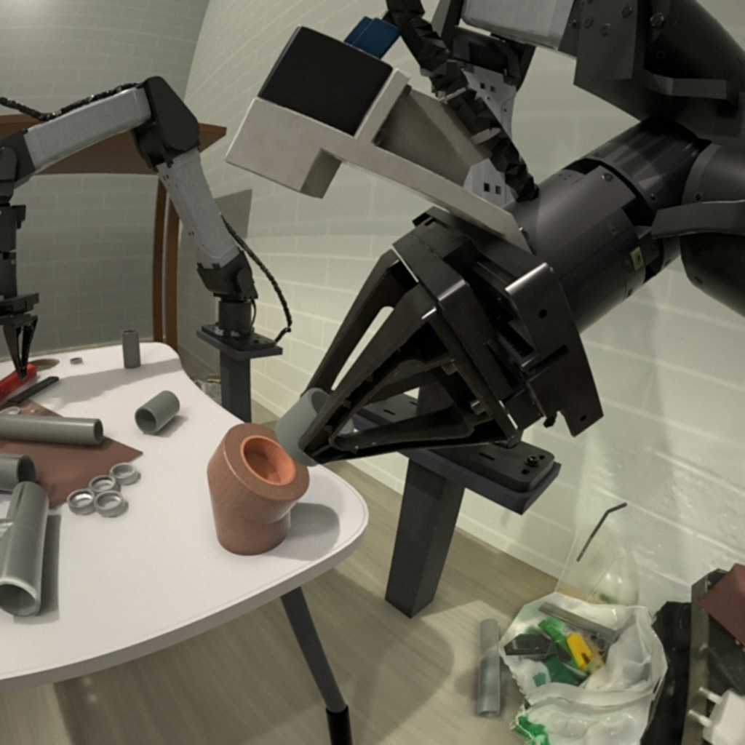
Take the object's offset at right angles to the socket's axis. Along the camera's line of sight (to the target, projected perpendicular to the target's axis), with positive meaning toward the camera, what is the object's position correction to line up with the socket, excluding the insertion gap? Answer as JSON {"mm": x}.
{"mm": -17}
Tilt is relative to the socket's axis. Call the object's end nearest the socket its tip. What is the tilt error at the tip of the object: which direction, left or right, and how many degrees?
Left, 7°
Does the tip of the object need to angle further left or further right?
Further right
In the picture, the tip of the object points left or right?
left
